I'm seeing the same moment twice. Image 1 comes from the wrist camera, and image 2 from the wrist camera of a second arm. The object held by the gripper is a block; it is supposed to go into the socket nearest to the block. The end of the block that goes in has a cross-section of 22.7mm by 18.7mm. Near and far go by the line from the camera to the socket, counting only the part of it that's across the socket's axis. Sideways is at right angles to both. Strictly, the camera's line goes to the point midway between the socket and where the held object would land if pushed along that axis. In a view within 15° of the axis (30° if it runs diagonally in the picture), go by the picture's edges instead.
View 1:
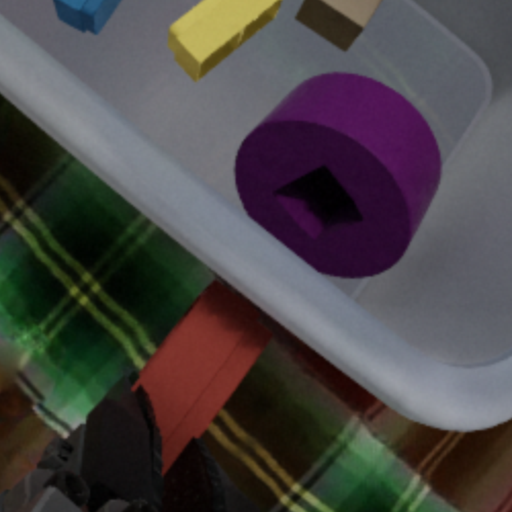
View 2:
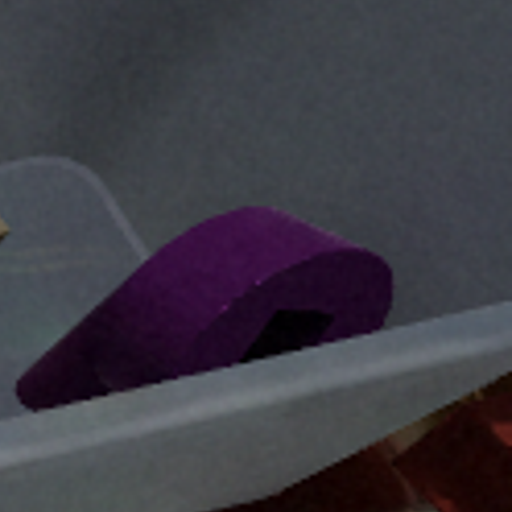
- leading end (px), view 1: (237, 309)
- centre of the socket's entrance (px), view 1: (318, 205)
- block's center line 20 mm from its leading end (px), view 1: (188, 375)
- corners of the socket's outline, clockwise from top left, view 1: (271, 192), (324, 164), (367, 218), (312, 241)
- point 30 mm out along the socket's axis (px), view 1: (269, 269)
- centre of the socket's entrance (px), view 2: (277, 352)
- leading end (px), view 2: (461, 424)
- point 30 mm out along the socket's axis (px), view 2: (372, 406)
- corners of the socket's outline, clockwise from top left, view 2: (277, 309), (340, 312), (278, 392), (217, 390)
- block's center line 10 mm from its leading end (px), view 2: (493, 455)
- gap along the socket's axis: 51 mm
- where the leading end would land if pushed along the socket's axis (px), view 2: (286, 328)
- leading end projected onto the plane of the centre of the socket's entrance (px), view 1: (328, 189)

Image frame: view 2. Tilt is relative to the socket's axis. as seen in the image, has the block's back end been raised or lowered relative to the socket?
it's been lowered.

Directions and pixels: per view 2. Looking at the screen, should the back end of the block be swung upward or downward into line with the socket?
upward

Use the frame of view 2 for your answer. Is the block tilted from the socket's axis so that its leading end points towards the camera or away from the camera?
towards

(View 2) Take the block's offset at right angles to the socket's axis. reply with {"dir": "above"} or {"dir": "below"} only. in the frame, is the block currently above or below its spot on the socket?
{"dir": "above"}

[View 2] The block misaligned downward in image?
No

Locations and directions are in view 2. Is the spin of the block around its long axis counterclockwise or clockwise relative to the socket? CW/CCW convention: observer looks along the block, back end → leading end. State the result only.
counterclockwise

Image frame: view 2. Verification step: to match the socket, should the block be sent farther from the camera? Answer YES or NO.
YES

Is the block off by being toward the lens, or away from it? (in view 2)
Toward the lens, 5 mm.
